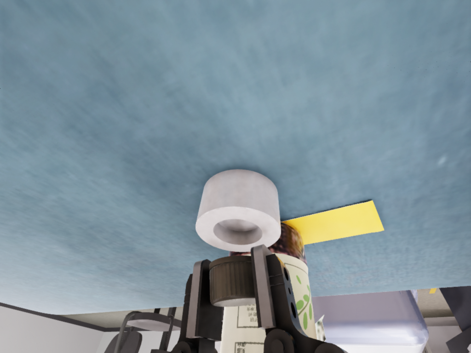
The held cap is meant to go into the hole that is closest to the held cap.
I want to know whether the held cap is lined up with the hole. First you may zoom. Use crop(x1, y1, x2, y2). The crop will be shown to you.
crop(140, 200, 290, 350)
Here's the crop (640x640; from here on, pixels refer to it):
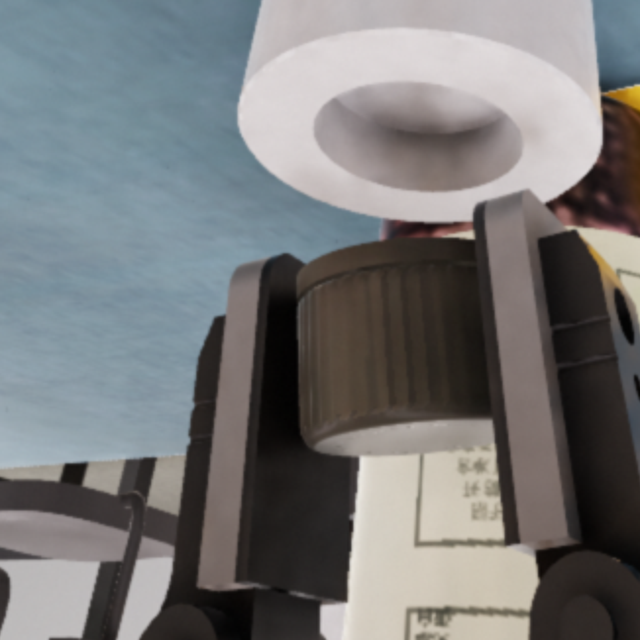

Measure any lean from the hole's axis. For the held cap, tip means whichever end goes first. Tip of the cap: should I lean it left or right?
Right.

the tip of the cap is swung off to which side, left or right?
left

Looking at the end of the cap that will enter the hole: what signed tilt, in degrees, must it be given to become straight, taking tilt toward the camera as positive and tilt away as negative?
-7°

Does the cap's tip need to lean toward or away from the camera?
It needs to lean away from the camera.

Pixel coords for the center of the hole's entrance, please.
[418, 141]

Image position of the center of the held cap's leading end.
[408, 273]

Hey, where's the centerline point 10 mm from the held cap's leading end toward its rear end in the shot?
[414, 352]

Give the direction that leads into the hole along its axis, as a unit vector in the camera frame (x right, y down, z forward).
[0.07, -0.71, 0.70]

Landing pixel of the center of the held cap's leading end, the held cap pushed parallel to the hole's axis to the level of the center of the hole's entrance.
[417, 139]

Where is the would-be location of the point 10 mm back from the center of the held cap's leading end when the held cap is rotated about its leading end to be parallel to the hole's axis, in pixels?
[402, 350]

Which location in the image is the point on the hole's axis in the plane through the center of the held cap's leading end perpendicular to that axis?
[409, 274]
